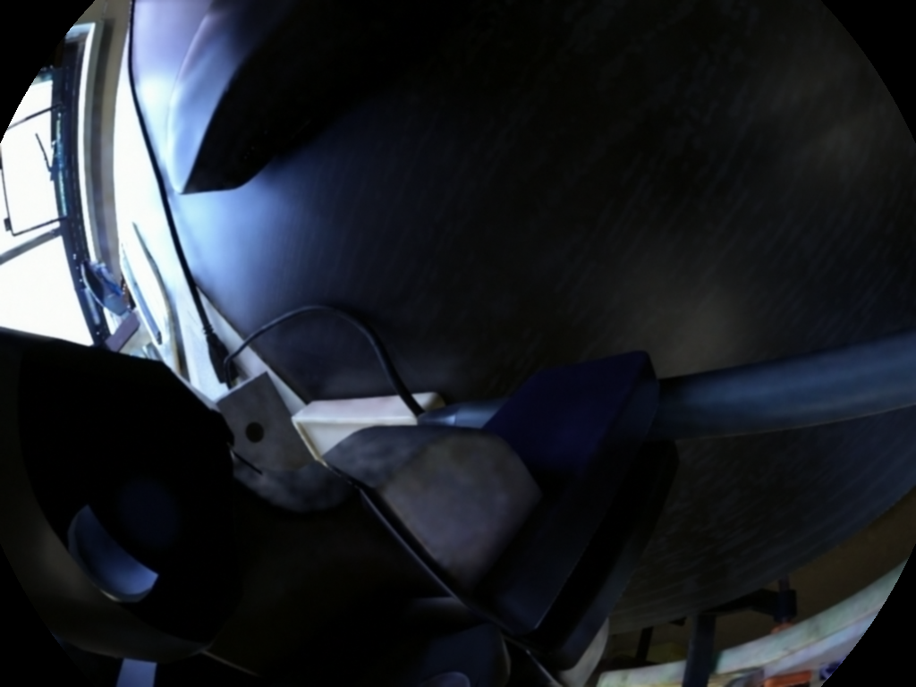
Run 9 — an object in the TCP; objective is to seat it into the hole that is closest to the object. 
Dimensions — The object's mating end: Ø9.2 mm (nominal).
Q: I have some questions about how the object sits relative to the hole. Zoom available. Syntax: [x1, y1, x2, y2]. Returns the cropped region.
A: [110, 170, 580, 640]
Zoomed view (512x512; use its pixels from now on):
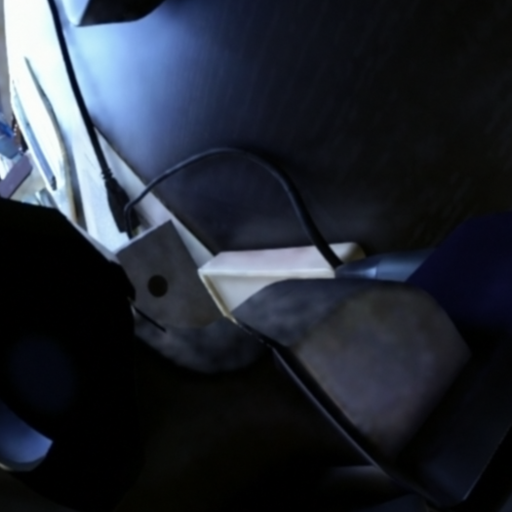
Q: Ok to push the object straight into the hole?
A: Not yet. Swing the object's back end 3° toward the top of the picture and 15° away from the viewer, pivoting on its leading end. Then guide it straight in.
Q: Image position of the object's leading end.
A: x=340, y=274
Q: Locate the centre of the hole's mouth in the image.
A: x=157, y=286
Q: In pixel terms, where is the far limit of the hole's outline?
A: x=168, y=285
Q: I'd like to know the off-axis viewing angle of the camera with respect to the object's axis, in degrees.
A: 31°
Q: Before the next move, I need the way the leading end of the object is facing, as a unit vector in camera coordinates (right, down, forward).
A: [-0.60, 0.19, 0.78]
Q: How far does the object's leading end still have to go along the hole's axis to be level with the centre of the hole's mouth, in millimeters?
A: 143.5 mm
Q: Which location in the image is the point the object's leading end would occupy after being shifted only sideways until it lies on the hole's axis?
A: x=341, y=275
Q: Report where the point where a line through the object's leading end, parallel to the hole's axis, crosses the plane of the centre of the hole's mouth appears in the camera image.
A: x=157, y=285
